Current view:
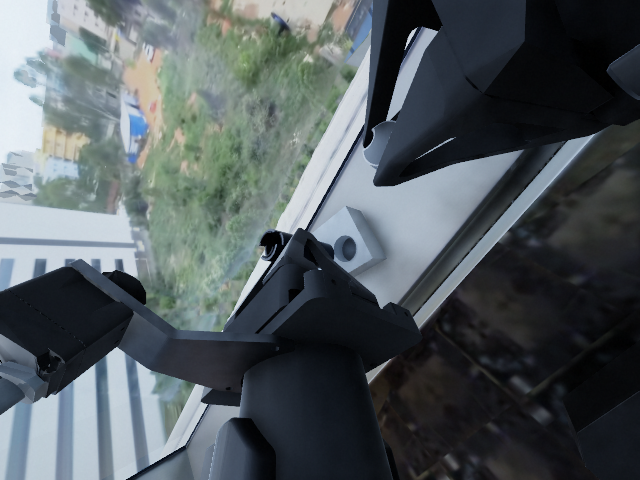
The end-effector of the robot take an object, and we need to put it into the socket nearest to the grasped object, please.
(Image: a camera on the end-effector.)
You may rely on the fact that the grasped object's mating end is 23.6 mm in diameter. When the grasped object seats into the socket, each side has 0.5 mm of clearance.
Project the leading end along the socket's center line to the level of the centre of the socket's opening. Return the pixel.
[334, 256]

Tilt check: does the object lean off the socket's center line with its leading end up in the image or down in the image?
Down

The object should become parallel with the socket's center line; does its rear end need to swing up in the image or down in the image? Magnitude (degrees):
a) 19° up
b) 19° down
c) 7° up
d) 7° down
d

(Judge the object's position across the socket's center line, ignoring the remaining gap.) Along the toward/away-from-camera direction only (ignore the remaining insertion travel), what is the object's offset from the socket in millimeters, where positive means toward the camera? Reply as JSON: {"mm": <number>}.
{"mm": -11.7}

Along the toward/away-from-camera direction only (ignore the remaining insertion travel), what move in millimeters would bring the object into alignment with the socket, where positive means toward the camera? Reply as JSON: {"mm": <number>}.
{"mm": 11.7}

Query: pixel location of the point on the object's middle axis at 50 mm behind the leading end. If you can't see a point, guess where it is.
[279, 247]

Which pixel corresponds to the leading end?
[325, 256]

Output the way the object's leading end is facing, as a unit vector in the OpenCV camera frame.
[0.70, 0.19, 0.69]

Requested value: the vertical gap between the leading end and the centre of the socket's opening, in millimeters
13.9 mm

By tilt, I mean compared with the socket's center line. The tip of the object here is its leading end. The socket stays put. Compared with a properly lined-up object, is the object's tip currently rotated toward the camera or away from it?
The tip is rotated 6° toward the camera.

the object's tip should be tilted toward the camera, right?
no

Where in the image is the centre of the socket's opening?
[344, 248]

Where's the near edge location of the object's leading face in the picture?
[334, 256]

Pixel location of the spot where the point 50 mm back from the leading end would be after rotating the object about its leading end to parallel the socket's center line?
[283, 255]

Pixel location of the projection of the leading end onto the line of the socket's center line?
[336, 248]
